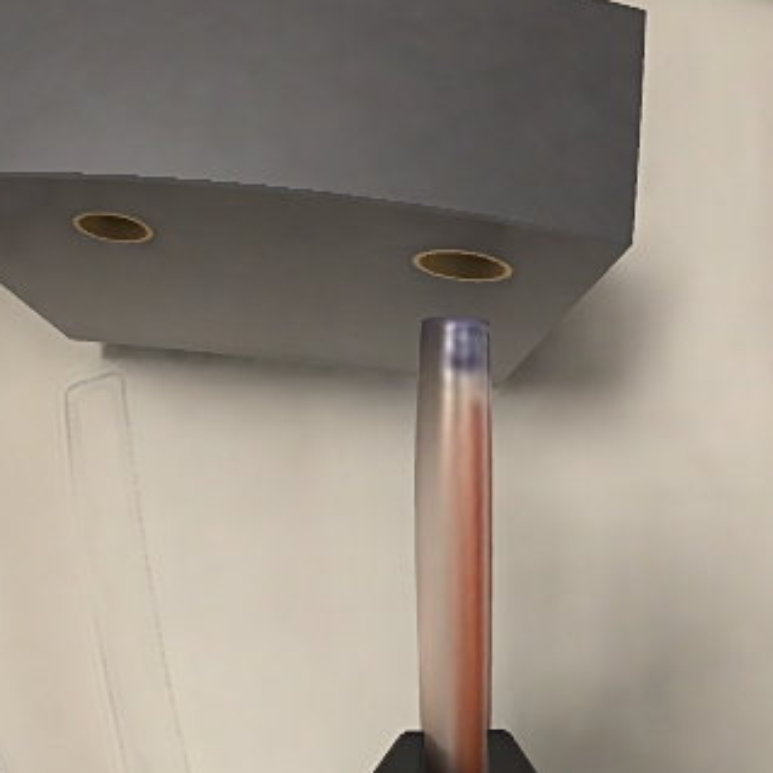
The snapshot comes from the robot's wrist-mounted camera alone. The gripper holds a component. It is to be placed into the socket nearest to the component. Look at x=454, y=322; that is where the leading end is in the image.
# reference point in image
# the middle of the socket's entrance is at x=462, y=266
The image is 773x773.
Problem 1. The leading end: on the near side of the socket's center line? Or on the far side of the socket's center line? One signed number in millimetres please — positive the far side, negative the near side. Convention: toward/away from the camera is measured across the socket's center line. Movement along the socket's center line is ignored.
1.5
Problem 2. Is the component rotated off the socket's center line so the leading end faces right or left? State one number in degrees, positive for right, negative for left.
-7
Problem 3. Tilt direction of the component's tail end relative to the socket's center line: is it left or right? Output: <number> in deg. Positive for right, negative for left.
7
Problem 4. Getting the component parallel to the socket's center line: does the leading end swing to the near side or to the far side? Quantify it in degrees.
5° to the far side
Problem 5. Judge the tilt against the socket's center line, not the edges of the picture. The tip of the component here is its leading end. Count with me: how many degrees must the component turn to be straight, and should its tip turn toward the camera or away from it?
5 degrees, away from the camera.
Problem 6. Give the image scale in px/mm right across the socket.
7.5
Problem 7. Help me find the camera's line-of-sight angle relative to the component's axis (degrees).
78
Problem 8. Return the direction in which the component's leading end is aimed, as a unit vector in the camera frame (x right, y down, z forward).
[0.00, -1.00, -0.09]
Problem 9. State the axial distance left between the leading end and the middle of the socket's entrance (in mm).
7.5
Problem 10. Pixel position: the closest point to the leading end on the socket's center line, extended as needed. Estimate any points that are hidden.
x=455, y=318
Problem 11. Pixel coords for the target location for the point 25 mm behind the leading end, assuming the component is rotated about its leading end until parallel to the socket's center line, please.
x=431, y=506
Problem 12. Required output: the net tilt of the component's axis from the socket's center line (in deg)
9
